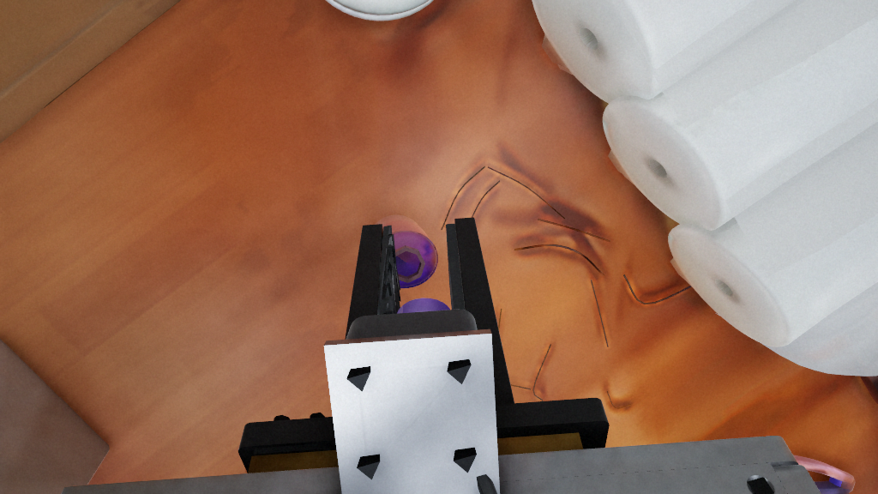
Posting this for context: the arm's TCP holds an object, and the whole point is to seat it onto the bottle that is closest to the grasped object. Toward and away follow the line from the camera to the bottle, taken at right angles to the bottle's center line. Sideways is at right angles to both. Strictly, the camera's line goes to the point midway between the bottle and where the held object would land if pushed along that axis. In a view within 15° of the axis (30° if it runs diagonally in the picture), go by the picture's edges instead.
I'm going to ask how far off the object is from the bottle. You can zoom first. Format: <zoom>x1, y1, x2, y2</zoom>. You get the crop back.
<zoom>350, 220, 490, 360</zoom>
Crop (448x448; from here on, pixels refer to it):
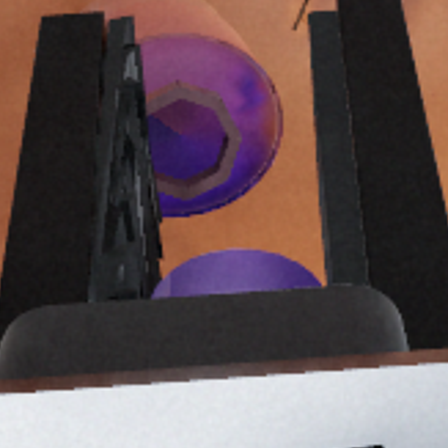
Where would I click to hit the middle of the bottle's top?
[183, 143]
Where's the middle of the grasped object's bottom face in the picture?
[239, 304]
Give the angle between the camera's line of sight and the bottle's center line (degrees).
14°
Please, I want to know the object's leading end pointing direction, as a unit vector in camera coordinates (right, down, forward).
[-0.04, -0.59, 0.80]
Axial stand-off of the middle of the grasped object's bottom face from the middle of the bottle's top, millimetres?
Unclear when looking along the axis: about 26 to 49 mm. A look from the side would settle it.
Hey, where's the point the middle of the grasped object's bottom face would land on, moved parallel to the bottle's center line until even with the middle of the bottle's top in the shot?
[201, 208]
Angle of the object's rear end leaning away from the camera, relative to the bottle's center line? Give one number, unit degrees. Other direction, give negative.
22
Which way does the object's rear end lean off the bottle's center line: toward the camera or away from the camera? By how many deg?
Away, 22°
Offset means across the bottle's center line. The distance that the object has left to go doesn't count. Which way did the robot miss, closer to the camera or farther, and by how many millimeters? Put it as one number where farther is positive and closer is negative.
+8.1 mm
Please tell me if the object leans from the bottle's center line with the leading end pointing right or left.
Right
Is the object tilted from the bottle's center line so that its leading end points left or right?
Right
